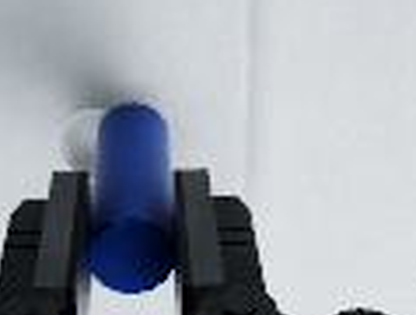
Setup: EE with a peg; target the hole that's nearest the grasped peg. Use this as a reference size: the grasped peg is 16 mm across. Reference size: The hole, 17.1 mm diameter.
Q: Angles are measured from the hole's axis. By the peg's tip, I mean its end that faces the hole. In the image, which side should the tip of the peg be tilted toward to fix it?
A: Right
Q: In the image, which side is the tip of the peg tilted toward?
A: Left
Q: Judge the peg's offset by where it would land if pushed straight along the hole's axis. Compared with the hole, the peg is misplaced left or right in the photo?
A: Right
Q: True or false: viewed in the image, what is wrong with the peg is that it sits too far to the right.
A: True
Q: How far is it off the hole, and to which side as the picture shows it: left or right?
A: 7 mm to the right
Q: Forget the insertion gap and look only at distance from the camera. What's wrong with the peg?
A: Too close to the camera.
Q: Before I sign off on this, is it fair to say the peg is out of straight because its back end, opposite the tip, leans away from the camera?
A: Yes
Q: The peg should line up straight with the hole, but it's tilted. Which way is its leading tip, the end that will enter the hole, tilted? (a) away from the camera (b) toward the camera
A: b
